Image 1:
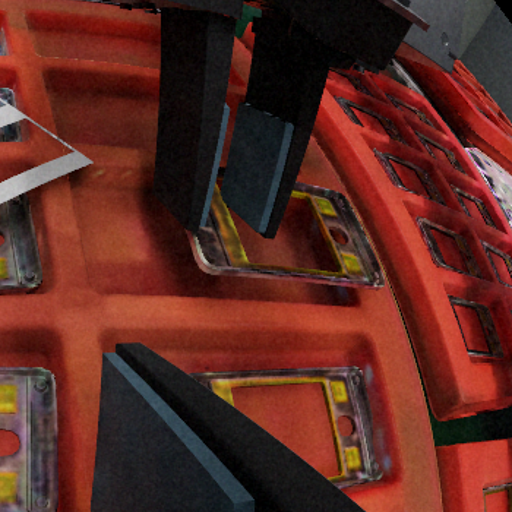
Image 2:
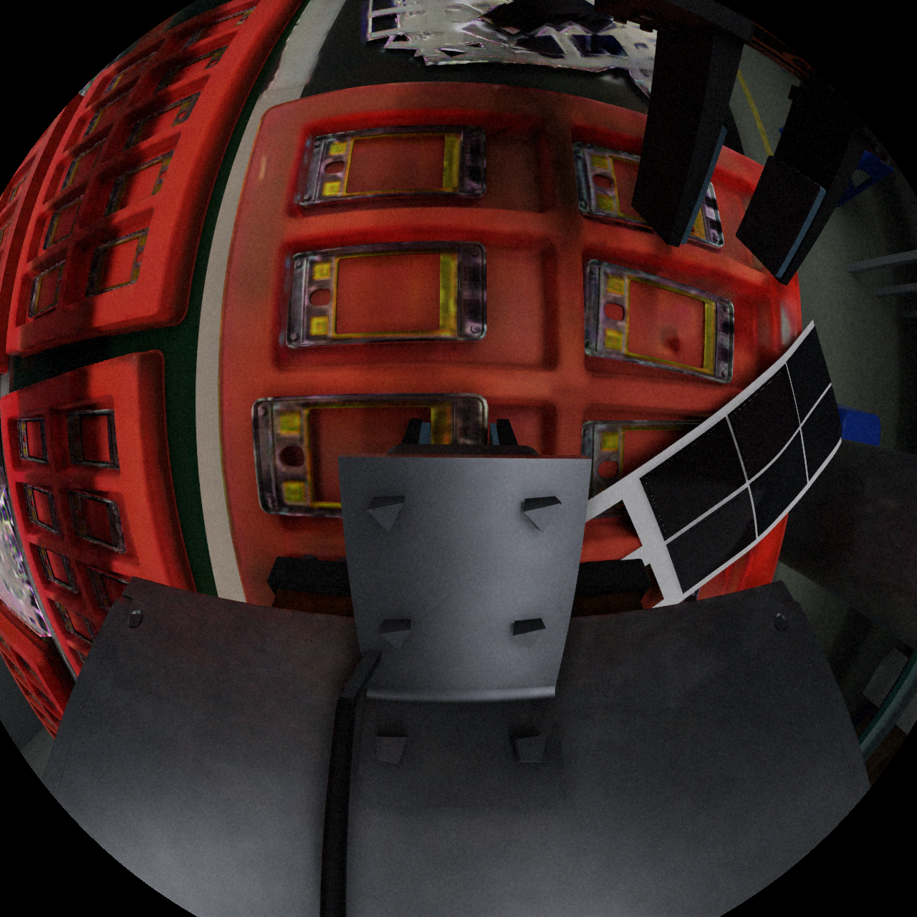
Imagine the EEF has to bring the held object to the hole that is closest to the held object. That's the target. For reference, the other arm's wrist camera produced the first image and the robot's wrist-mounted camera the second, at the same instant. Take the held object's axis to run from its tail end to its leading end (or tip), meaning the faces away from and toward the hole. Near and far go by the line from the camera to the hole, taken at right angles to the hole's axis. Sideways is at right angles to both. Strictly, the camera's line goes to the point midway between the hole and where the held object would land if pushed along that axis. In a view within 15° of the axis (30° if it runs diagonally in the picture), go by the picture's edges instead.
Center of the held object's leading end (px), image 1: (284, 229)
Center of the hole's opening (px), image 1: (229, 229)
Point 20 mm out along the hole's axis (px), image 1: (250, 198)
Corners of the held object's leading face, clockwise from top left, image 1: (159, 167), (339, 199), (382, 293), (197, 276)
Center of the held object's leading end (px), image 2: (363, 456)
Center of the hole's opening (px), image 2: (408, 470)
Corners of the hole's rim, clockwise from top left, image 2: (271, 398), (556, 397), (548, 540), (282, 534)
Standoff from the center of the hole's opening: 14.8 mm
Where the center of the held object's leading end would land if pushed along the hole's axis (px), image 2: (372, 450)
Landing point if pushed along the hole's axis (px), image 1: (266, 250)

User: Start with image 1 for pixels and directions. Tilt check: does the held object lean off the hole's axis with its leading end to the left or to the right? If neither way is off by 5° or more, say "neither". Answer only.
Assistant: neither

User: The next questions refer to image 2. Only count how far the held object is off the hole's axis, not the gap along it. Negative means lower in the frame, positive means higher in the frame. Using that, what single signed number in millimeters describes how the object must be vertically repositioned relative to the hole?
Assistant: -9.0 mm
